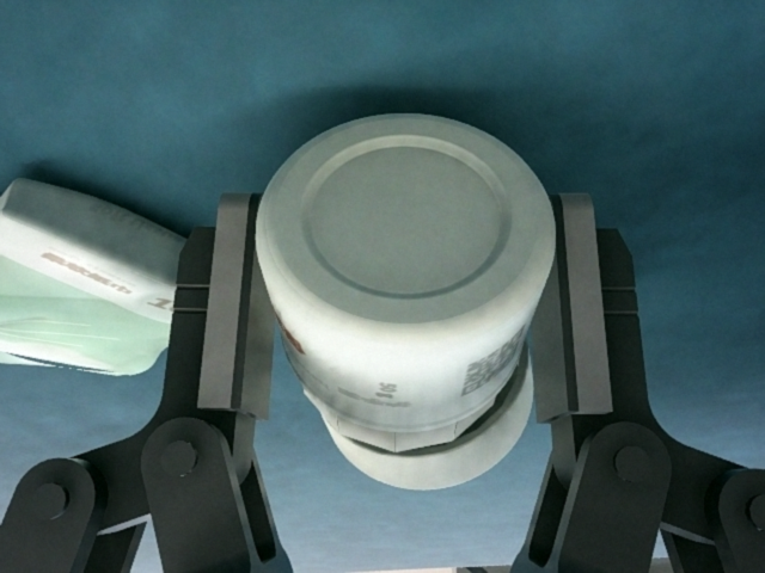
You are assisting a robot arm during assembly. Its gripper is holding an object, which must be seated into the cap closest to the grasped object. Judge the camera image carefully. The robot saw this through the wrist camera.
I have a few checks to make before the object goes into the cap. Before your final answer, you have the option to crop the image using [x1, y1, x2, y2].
[210, 143, 640, 573]
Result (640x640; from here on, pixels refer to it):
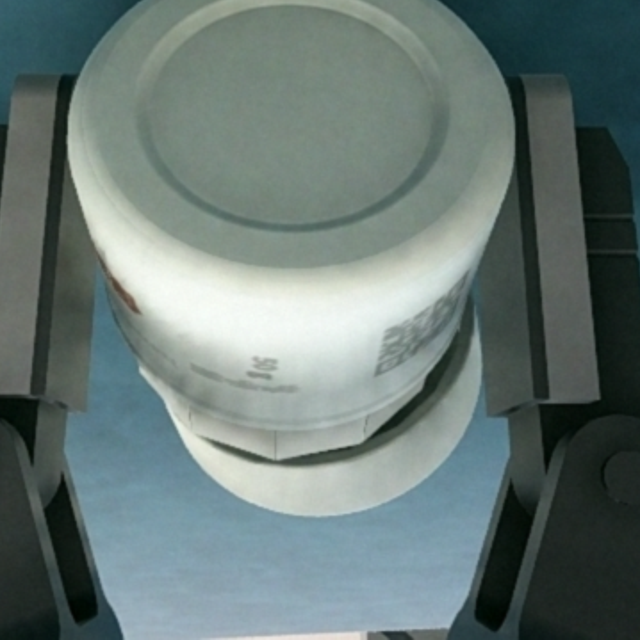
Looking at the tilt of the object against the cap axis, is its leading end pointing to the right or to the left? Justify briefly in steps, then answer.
Leading end at (284, 308)
30 mm back along its center line: (287, 197)
If it were straight, that would be at (243, 185)
The difference has a component of 38.3 px to the right
At about 8.0 px/mm, that's 38.3 / 8.0 = 4.8 mm
Its rear end leans asin(4.8 / 30) = 9° that way, so its leading end points to the left
Answer: Left
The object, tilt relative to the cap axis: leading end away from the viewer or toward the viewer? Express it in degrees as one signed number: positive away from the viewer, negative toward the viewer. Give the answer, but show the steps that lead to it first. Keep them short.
If it were straight, the object would be seen about 33° from end-on
It's seen about 27° from end-on
Its rear end leans 33 - 27 = 6° toward the viewer, so its leading end points away from the viewer
Answer: 6
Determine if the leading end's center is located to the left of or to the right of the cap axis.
Left
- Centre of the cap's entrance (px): (305, 311)
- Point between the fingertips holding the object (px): (289, 134)
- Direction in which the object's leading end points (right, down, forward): [0.01, 0.54, 0.84]
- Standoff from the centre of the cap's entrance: 6.4 mm
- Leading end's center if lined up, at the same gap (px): (299, 289)
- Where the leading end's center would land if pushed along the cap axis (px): (291, 329)
